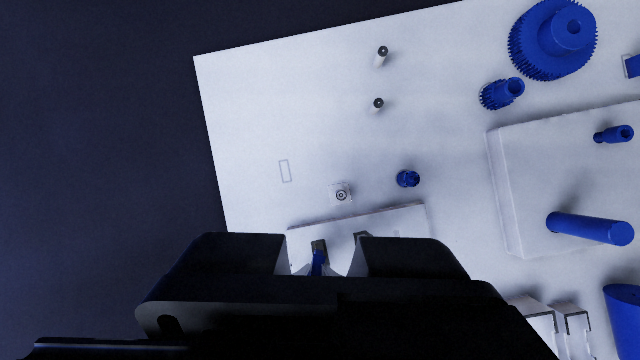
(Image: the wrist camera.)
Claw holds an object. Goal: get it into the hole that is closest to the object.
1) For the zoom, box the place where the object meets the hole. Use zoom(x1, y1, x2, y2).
zoom(270, 210, 370, 310)
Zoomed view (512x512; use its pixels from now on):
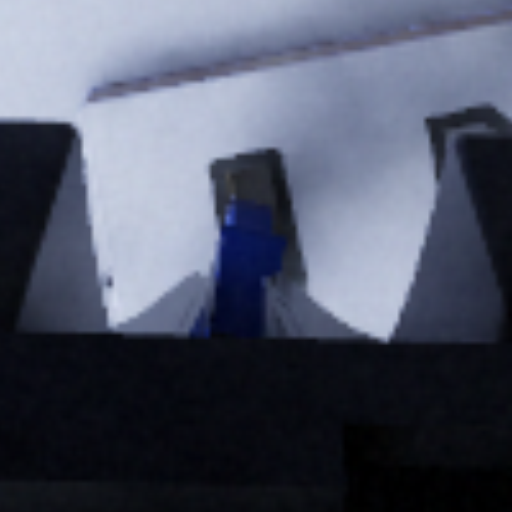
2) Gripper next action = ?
Tilt the object's back end 12° toward the camera, pivoting on its leading end. Twist it 25° counterclockwise, as seen from its back end. Shift the object 3 mm right and 3 mm toward the camera. Then slide it straight in.
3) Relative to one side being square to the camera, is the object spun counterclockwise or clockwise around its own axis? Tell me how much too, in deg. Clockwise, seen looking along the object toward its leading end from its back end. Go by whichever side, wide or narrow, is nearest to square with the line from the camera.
12° clockwise
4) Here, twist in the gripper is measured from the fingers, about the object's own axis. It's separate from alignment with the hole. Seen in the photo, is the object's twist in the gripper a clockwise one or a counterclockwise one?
It's a clockwise twist.
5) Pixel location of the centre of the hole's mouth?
(257, 228)
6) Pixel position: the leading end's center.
(238, 252)
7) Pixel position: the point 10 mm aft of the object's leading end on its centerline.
(236, 292)
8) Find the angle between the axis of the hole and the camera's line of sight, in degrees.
20
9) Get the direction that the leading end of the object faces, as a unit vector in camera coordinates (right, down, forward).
[0.01, -0.21, 0.98]
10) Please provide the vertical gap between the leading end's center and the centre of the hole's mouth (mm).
3
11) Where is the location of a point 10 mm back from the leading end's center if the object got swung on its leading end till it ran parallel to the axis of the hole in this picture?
(236, 279)
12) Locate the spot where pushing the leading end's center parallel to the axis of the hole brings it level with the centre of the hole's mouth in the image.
(238, 245)
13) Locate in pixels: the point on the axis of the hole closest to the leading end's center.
(257, 235)
